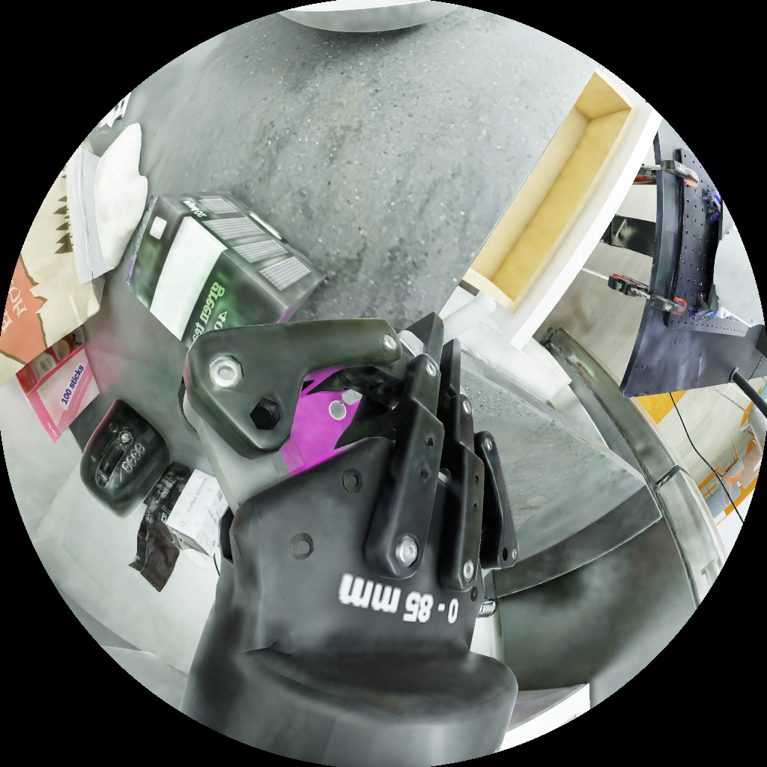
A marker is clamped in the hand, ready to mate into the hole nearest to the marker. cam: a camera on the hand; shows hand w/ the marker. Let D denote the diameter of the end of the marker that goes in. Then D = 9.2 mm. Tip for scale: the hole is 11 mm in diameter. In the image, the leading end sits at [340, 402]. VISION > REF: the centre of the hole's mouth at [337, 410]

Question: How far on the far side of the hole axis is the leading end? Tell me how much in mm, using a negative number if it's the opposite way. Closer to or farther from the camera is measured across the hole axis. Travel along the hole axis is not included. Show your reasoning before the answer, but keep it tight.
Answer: Leading end at [340, 402], hole at [337, 410]
Gap along the axis ≈ 10.9 mm
Pushed straight in, it lands at [331, 407]
Its miss has a component of 4.0 px towards the camera
Scale that way ≈ 1.33 px/mm
Offset = 4.0 / 1.33 = 3.0 mm
So: -3.0

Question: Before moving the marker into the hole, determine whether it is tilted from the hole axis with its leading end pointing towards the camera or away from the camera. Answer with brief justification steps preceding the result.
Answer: If it were straight, the marker would be seen about 33° from end-on
It's seen about 51° from end-on
Its tail end leans 51 - 33 = 18° away from the camera, so its leading end points towards the camera
So: Towards

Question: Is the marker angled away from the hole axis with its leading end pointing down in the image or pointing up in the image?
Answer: Down
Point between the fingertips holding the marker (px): [432, 335]
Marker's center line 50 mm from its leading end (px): [404, 359]
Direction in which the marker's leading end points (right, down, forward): [-0.73, 0.48, 0.48]
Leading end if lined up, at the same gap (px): [346, 406]
